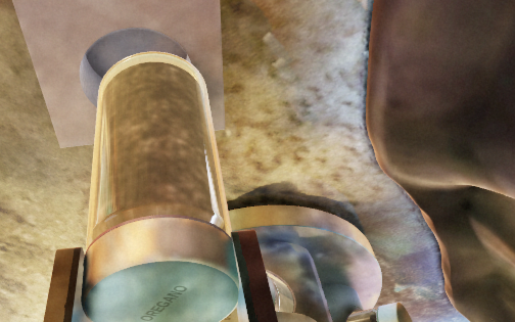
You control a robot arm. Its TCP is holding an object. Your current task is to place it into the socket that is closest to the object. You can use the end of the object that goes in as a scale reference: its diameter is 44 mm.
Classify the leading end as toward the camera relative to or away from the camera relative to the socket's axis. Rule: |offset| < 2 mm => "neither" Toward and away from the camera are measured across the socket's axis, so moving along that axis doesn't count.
away
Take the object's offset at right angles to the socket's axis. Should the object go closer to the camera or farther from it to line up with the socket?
Closer
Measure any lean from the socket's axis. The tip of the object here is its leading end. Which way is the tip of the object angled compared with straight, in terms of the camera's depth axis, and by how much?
Toward the camera, 3°
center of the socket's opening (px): [136, 77]
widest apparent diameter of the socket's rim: 113 px
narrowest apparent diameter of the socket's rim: 93 px
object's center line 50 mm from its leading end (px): [157, 186]
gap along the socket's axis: 4 mm
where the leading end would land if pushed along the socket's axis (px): [152, 86]
